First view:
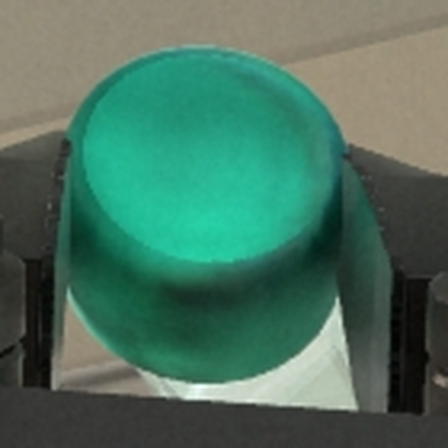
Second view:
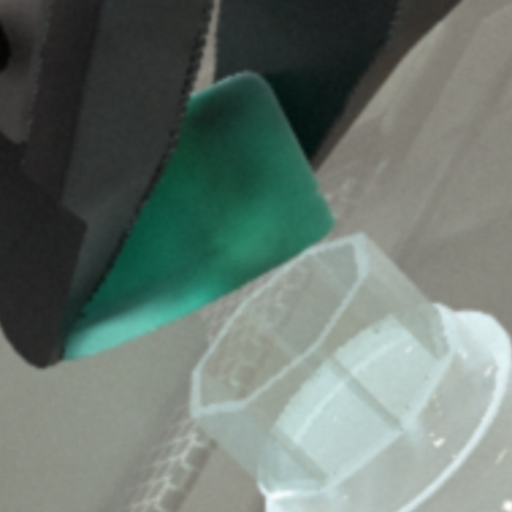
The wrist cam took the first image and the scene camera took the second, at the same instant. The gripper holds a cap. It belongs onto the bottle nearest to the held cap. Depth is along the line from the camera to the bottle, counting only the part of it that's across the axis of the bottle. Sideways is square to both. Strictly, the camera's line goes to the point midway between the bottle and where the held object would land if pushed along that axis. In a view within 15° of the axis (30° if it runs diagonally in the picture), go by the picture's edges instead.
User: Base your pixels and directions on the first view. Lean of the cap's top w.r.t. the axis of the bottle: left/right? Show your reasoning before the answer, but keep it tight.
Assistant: Lower end at (199, 254)
10 mm back along its center line: (203, 198)
If it were straight, that would be at (167, 198)
The difference has a component of 31.2 px right
At about 9.48 px/mm, that's 31.2 / 9.48 = 3.3 mm
Its top leans asin(3.3 / 10) = 19° that way, so its lower end points left
So: Right
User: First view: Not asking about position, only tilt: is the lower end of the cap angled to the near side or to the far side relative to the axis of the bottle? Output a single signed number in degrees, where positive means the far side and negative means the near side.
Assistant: 11
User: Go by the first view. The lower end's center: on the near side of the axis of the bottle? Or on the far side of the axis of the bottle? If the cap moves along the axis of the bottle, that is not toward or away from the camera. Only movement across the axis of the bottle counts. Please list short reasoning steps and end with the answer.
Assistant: The first view: lower end at (199, 254), bottle at (240, 317)
The second view: lower end at (198, 293), bottle at (276, 323)
Let g be the gap along the axis, d the offset away from the first view's camera, and s the offset to the right in the first view
s ≈ -0.5 mm
In the first view it looks 7.6 mm out along the axis: 0.62 g + 0.78 d = 7.6
In the second view it looks 7.7 mm out along the axis: 0.94 g + 0.16 d + 0.29 s = 7.7
Solving: g = 7.7 mm, d = 3.6 mm
So: Far side
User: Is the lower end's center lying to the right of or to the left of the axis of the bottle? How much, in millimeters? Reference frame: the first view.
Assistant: 0.5 mm left
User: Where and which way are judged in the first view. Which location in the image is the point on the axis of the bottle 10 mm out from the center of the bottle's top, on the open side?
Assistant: (209, 263)
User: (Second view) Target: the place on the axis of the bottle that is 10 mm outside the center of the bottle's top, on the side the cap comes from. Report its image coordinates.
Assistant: (209, 257)
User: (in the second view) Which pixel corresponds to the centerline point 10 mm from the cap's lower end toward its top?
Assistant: (154, 203)
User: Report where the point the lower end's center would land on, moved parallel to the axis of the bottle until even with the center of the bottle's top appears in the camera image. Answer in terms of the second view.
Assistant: (250, 344)
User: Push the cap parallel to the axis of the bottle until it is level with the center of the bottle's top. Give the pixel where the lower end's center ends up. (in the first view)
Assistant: (223, 296)
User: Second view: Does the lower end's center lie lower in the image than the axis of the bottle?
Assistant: Yes
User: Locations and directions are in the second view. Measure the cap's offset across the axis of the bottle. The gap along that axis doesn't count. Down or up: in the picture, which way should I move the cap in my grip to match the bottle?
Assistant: up
